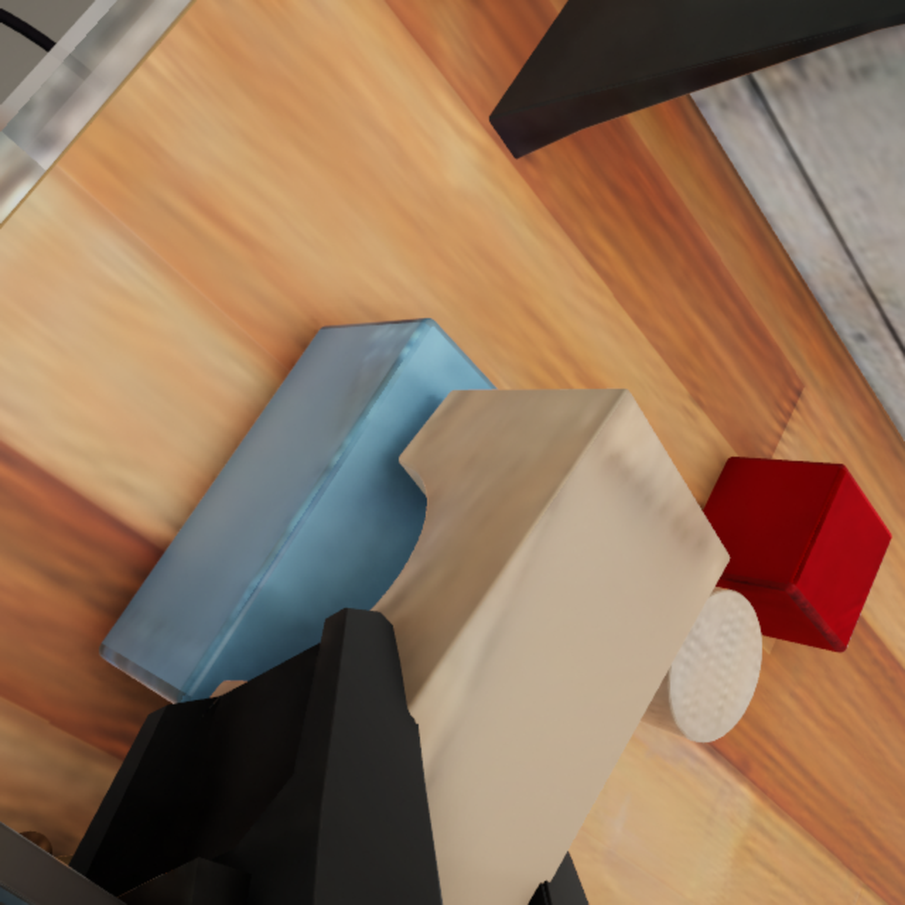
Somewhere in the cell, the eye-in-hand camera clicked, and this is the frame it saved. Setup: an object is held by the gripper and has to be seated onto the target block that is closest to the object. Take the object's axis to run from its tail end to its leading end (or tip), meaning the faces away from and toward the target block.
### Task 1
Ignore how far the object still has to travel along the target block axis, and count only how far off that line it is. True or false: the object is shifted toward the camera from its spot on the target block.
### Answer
True
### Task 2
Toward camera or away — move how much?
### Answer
1 mm away from the camera.
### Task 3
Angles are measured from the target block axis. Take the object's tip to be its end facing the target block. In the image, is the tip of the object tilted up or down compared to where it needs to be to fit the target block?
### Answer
down
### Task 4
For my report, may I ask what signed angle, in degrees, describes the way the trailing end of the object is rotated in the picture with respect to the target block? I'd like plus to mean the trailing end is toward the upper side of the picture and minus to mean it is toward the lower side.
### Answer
+2°
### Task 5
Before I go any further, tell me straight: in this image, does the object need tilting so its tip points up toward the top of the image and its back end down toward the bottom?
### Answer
Yes
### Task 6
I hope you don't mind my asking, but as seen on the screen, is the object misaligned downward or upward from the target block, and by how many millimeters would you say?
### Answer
Downward, 11 mm
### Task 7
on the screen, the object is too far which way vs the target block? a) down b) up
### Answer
a
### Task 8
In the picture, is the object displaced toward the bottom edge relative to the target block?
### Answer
Yes
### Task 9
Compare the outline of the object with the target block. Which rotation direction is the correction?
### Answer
Counterclockwise
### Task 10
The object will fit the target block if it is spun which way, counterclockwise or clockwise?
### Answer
counterclockwise
